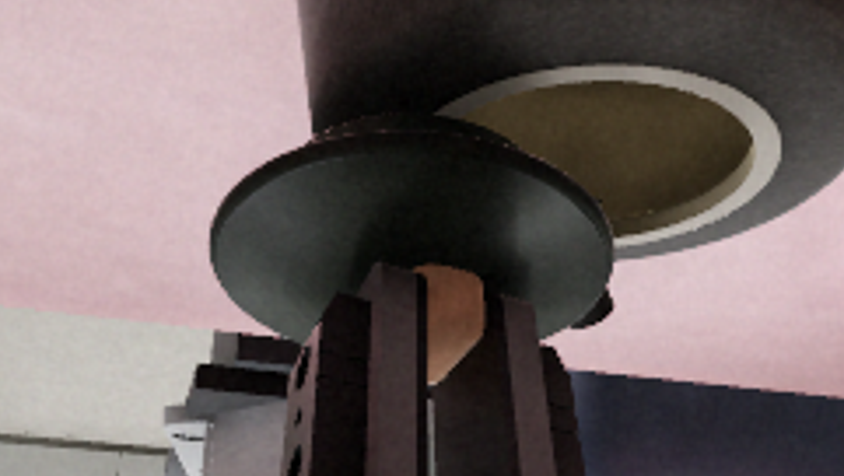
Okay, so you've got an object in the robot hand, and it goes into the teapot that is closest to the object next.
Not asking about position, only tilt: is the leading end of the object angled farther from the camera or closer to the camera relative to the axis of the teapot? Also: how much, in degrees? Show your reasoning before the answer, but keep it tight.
If it were straight, the object would be seen about 63° from end-on
It's seen about 54° from end-on
Its rear end leans 63 - 54 = 9° closer to the camera, so its leading end points farther from the camera
Answer: 9° farther

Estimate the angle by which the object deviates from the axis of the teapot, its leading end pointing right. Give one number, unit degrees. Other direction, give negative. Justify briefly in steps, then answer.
Leading end at (412, 202)
10 mm back along its center line: (410, 256)
If it were straight, that would be at (410, 261)
The difference has a component of 0.9 px right
At about 6.58 px/mm, that's 0.9 / 6.58 = 0.1 mm
Its rear end leans asin(0.1 / 10) = 1° that way, so its leading end points left
Answer: -1

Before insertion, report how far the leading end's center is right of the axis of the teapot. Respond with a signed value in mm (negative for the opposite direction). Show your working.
Leading end at (412, 202), teapot at (585, 173)
Gap along the axis ≈ 5.9 mm
Pushed straight in, it lands at (413, 168)
Its miss has a component of 171.6 px left
Scale that way ≈ 6.4 px/mm
Offset = 171.6 / 6.4 = 26.8 mm
Answer: -26.8

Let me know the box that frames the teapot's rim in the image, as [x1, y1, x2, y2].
[423, 81, 754, 241]

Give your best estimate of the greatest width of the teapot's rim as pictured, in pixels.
332

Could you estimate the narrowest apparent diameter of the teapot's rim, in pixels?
158

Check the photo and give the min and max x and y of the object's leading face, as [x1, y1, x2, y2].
[277, 112, 548, 273]

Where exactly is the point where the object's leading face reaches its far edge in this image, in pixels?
(421, 274)

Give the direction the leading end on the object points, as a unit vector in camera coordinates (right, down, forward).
[0.04, -0.88, 0.48]
